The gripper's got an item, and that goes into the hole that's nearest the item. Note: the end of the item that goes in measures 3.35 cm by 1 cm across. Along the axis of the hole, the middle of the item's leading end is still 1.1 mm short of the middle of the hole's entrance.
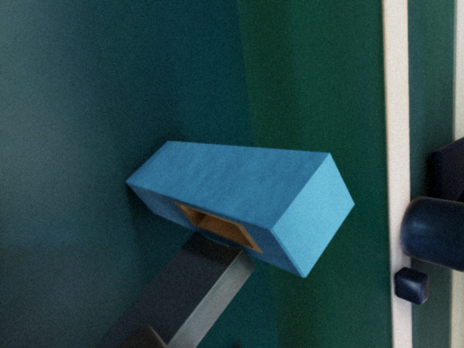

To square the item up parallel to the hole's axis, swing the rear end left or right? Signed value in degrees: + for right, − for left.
0
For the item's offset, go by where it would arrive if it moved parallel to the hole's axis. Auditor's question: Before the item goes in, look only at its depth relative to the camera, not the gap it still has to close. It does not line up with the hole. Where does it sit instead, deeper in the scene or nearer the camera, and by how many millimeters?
Deeper in the scene, 10.3 mm
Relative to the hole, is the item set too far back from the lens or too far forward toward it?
Too far back from the lens, 10.3 mm.
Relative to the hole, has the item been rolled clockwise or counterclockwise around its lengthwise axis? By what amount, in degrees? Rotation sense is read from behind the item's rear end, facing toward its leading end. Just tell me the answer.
4° counterclockwise
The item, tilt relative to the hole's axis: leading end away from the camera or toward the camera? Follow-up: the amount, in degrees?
1° toward
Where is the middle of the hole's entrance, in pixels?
(213, 224)
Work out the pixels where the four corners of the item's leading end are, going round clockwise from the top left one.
(195, 229), (243, 249), (257, 266), (209, 244)
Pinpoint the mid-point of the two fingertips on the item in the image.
(149, 345)
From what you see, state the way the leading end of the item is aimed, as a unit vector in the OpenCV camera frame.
[0.62, -0.69, 0.37]
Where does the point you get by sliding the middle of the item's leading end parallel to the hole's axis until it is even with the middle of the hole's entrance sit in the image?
(226, 244)
